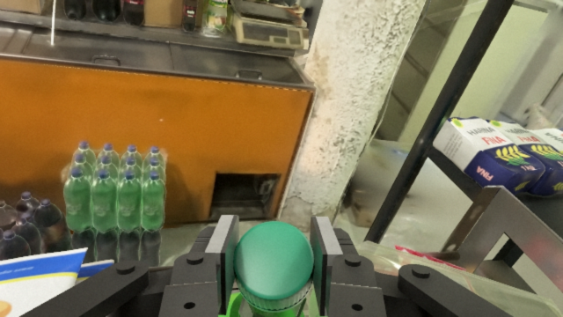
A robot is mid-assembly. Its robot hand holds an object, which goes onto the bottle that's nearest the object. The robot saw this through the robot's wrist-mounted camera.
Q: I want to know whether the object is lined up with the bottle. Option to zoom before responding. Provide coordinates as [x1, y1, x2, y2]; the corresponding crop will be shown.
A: [240, 197, 360, 317]
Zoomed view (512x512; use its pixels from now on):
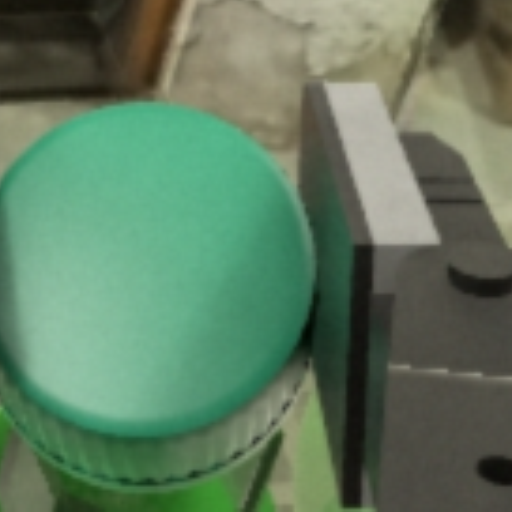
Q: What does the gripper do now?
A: Tilt the object's upper end 7° right and 25° away from the camera, pivoting on its leading end. Move the object 3.6 mm right and 4.4 mm towards the camera. Then guide it straight on.
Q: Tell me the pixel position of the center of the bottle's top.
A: (153, 421)
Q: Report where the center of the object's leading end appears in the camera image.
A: (147, 317)
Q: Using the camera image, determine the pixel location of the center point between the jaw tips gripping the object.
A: (147, 201)
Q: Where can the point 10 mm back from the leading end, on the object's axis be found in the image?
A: (145, 281)
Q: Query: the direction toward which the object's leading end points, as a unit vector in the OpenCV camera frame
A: [0.01, 0.57, 0.82]
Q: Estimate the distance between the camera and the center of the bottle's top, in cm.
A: 16.0 cm
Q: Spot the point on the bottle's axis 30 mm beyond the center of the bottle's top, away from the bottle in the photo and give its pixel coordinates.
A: (230, 200)
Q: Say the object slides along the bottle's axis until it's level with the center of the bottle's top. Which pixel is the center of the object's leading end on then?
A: (129, 372)
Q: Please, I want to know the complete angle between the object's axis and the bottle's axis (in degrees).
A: 26
